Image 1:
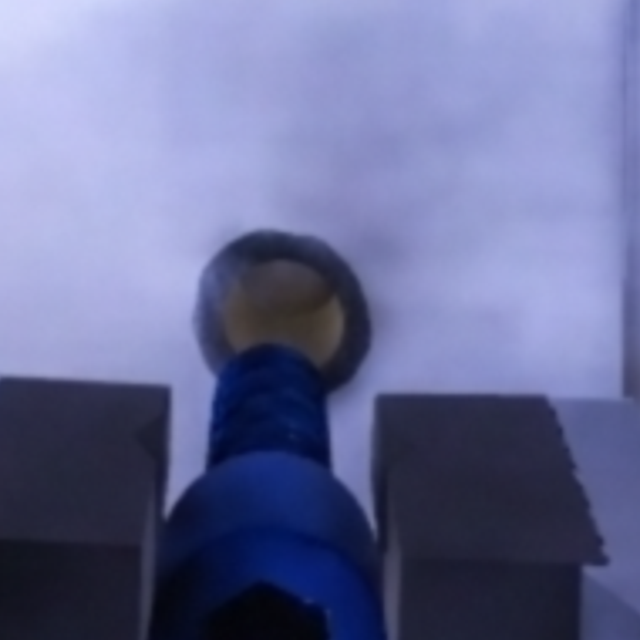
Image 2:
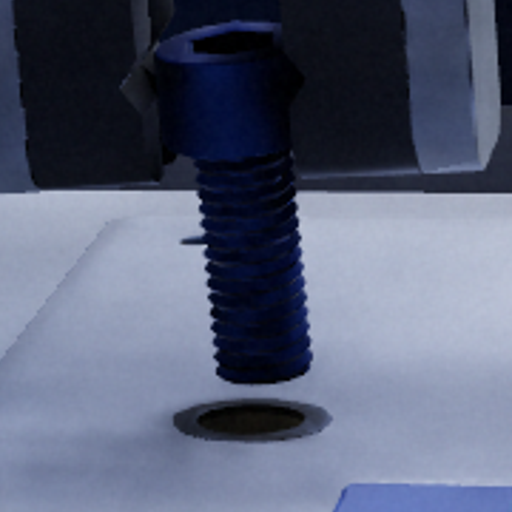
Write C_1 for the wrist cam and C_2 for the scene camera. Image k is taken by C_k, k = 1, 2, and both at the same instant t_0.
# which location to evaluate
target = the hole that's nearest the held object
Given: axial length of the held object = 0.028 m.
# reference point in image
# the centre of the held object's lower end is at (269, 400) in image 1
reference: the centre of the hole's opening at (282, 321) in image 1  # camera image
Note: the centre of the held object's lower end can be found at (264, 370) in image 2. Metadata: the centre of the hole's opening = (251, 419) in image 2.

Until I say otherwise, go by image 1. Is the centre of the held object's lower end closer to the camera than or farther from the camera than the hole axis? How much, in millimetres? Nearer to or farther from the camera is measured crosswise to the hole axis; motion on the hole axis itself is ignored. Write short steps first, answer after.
Image 1: leading end at (269, 400), hole at (282, 321)
Image 2: leading end at (264, 370), hole at (251, 419)
Let g be the gap along the axis, d the offset away from image 1's camera, and s the offset to the right in image 1
s ≈ -0.2 mm
In image 1 it looks 5.0 mm out along the axis: 0.44 g + 0.9 d = 5.0
In image 2 it looks 4.0 mm out along the axis: 0.96 g + 0.27 d + 0.07 s = 4.0
Solving: g = 3.0 mm, d = 4.1 mm
Final answer: 4.1 mm farther

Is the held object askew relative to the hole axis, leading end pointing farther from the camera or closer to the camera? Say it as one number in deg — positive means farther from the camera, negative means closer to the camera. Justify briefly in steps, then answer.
If it were straight, the held object would be seen about 29° from end-on
It's seen about 24° from end-on
Its rear end leans 29 - 24 = 5° closer to the camera, so its leading end points farther from the camera
Final answer: 5

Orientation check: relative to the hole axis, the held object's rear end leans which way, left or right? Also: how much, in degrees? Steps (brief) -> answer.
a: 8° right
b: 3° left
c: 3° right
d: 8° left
Leading end at (269, 400)
20 mm back along its center line: (267, 566)
If it were straight, that would be at (245, 598)
The difference has a component of 18.5 px right
At about 17.93 px/mm, that's 18.5 / 17.93 = 1.0 mm
Its rear end leans asin(1.0 / 20) = 3° that way, so its leading end points left
Final answer: c
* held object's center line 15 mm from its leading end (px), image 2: (247, 196)
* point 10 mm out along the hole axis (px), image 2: (248, 300)
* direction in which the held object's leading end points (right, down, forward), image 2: [0.12, 0.94, 0.33]
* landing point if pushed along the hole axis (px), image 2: (265, 406)
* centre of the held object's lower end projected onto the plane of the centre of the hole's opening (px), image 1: (272, 377)
